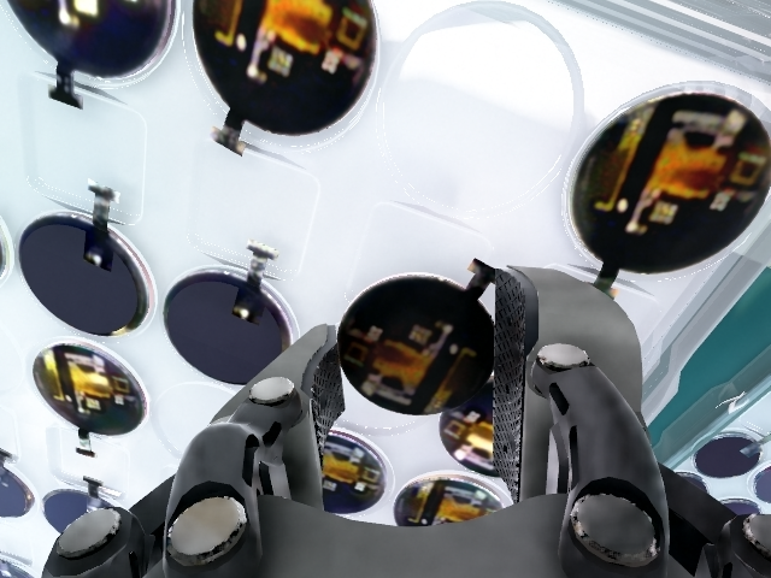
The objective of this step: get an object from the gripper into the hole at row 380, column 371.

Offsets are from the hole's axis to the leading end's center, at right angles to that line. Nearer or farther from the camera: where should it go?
farther

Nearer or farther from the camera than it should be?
nearer

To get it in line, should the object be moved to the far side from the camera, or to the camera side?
To the far side from the camera, 25.7 mm.

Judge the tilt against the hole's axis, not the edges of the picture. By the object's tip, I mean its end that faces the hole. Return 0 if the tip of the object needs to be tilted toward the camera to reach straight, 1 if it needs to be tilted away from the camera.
0

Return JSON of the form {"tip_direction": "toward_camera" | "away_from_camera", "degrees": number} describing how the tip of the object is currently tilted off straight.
{"tip_direction": "away_from_camera", "degrees": 5}

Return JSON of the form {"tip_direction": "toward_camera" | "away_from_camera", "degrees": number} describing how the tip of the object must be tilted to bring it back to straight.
{"tip_direction": "toward_camera", "degrees": 5}

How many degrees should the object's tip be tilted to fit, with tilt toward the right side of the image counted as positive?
3°

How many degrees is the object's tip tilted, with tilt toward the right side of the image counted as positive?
-3°

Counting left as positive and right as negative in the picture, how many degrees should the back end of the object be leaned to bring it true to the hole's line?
3°

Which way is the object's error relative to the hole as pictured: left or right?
Right

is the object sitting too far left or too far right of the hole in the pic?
too far right

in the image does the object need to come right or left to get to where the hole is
left
